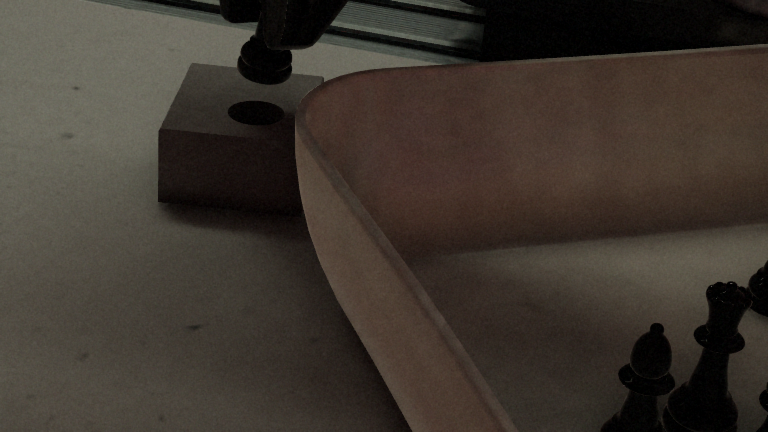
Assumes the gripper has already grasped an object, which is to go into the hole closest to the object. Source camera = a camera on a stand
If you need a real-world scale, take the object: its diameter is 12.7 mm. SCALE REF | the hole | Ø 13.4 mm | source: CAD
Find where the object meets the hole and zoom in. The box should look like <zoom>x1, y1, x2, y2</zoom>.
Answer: <zoom>200, 20, 340, 160</zoom>
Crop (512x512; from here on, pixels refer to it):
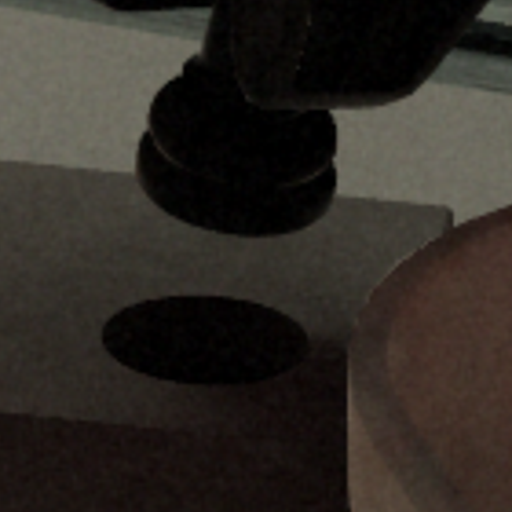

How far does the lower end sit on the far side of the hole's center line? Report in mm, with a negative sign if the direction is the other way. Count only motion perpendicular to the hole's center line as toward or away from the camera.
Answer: 2

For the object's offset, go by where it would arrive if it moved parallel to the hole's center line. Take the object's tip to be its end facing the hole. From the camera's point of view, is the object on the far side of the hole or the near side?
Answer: The far side

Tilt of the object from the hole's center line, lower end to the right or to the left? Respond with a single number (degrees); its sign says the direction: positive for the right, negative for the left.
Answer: -6

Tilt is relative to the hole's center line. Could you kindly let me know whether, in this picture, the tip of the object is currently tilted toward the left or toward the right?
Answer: The tip is tilted toward the left.

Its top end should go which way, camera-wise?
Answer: Away from the camera.

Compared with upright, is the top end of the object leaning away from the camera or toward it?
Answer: toward

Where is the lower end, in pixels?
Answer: [233, 189]

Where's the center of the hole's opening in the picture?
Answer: [205, 339]

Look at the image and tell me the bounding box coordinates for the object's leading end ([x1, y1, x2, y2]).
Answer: [134, 139, 331, 240]

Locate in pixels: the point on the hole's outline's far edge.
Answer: [207, 295]

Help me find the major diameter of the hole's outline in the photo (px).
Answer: 210 px

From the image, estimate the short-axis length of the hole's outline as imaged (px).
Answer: 90 px

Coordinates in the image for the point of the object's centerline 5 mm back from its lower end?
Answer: [244, 120]

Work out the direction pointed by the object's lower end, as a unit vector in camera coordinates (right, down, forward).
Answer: [-0.19, 0.81, 0.56]

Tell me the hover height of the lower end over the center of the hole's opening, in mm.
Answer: 10 mm

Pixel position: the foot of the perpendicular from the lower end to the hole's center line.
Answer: [211, 198]

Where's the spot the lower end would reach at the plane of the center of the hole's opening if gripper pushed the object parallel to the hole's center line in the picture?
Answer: [227, 330]

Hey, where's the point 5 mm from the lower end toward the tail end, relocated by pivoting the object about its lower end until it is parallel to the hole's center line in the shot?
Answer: [236, 116]

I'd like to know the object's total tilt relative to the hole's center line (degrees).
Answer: 8°
